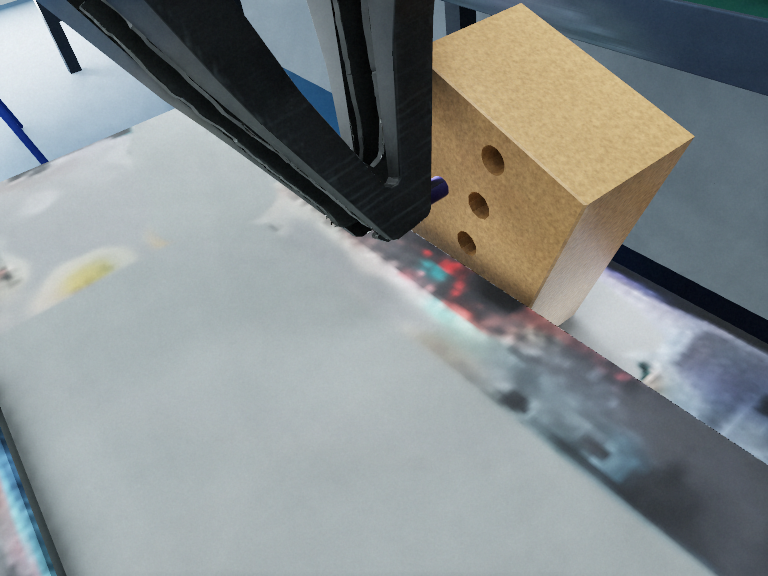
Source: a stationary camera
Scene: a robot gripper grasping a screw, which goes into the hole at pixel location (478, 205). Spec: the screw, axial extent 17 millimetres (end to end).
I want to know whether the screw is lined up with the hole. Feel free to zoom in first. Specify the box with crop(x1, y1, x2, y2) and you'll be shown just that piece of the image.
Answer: crop(380, 110, 530, 260)
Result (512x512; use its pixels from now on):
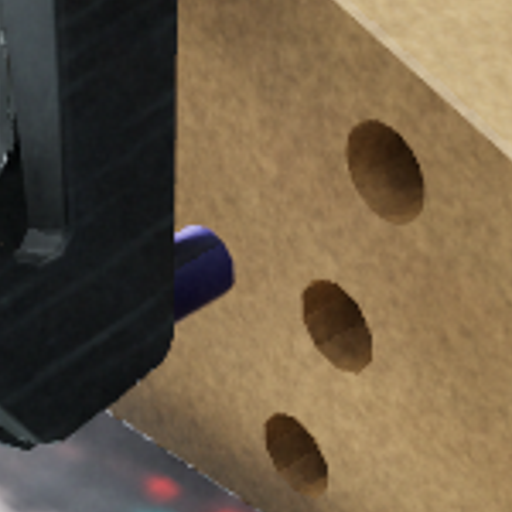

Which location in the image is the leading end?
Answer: [214, 256]

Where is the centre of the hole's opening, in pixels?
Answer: [336, 326]

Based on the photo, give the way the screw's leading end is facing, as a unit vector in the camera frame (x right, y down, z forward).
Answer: [0.79, -0.50, 0.35]

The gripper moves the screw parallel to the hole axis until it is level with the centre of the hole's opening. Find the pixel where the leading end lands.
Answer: [293, 212]

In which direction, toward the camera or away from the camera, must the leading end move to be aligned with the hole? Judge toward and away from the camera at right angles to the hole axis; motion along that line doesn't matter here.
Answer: Away

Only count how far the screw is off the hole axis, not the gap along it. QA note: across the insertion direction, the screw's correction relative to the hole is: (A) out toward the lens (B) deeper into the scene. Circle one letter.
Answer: B

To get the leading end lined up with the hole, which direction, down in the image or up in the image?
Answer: Down

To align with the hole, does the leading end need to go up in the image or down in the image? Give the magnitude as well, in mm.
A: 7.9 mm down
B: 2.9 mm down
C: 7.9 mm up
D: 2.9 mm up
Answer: A

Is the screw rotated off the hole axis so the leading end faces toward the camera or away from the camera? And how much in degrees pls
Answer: Toward, 1 deg
